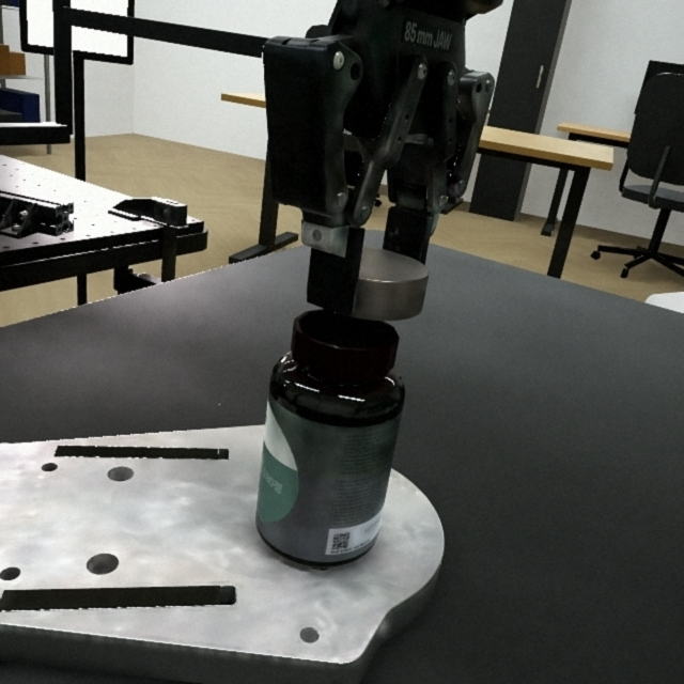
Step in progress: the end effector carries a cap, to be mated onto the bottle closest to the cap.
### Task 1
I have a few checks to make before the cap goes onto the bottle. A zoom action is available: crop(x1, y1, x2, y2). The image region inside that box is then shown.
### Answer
crop(240, 180, 450, 390)
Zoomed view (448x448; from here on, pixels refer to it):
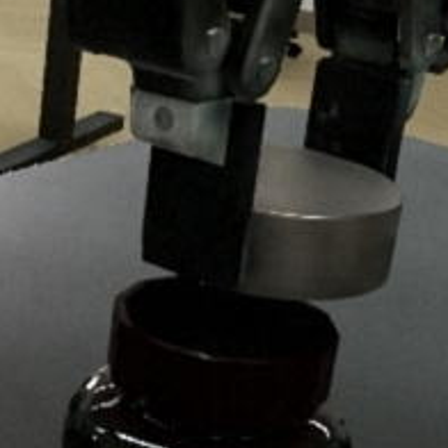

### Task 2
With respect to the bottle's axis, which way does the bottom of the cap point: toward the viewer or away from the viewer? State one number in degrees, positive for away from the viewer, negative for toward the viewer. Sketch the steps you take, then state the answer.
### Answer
If it were straight, the cap would be seen about 71° from end-on
It's seen about 71° from end-on
Its top leans 71 - 71 = 0°
Answer: 0

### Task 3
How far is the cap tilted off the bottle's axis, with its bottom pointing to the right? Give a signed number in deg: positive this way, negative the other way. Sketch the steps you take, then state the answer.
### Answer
Bottom at x=264, y=254
10 mm back along its center line: x=271, y=210
If it were straight, that would be at x=271, y=211
The difference has a component of 0.1 px to the left
At about 4.66 px/mm, that's 0.1 / 4.66 = 0.0 mm
Its top leans asin(0.0 / 10) = 0° that way
Answer: 0

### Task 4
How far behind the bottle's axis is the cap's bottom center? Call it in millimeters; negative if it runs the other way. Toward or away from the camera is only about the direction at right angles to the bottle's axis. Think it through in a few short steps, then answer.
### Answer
Bottom at x=264, y=254, bottle at x=227, y=316
Gap along the axis ≈ 10.5 mm
Pushed straight on, it lands at x=257, y=298
Its miss has a component of 22.1 px away from the viewer
Scale that way ≈ 1.68 px/mm
Offset = 22.1 / 1.68 = 13.2 mm
Answer: +13.2
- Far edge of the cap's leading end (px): x=269, y=217
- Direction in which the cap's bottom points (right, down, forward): [-0.13, 0.91, 0.38]
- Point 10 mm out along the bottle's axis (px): x=233, y=272
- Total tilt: 1°
